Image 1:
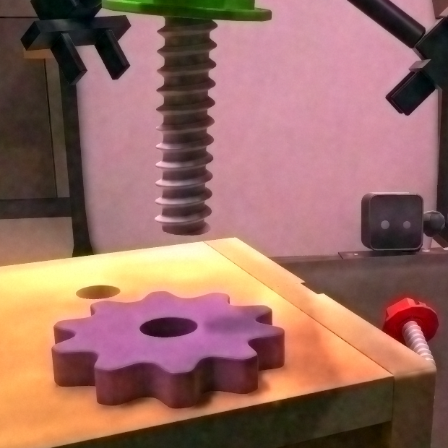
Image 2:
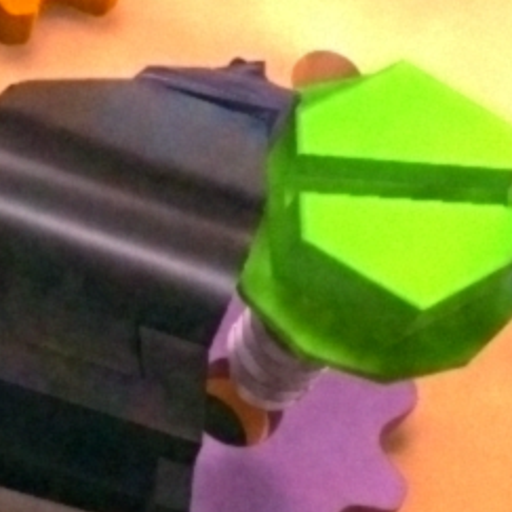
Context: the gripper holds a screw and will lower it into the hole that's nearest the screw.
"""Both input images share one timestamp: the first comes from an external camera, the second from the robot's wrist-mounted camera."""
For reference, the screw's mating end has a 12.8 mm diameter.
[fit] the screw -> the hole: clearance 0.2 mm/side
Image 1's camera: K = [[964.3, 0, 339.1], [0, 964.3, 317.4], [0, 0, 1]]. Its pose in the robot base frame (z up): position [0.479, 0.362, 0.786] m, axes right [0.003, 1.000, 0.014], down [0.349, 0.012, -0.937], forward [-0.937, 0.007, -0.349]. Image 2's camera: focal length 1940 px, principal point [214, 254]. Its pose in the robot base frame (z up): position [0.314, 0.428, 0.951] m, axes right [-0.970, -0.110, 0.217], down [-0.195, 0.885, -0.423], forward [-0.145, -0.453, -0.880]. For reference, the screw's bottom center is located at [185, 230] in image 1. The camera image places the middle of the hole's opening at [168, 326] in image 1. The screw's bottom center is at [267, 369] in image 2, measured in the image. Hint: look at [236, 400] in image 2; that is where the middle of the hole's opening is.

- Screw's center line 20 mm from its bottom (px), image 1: [187, 141]
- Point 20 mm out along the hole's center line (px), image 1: [164, 244]
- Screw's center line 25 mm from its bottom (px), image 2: [322, 303]
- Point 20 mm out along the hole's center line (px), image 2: [271, 346]
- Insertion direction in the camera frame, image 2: [-0.22, 0.42, 0.88]
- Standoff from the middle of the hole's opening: 2.4 cm
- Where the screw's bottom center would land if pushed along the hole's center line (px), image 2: [226, 433]
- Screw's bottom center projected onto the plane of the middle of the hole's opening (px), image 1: [189, 328]
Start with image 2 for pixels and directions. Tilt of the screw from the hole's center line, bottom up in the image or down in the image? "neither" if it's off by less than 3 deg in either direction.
Up
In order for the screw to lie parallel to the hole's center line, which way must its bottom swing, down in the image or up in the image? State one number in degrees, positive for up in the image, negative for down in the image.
-4
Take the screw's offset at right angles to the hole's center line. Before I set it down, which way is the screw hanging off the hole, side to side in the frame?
Left
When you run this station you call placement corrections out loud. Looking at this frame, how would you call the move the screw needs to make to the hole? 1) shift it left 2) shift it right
2
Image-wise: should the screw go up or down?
Up
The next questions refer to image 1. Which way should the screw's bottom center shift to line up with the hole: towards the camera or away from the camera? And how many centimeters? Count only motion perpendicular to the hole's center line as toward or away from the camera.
0.2 cm away
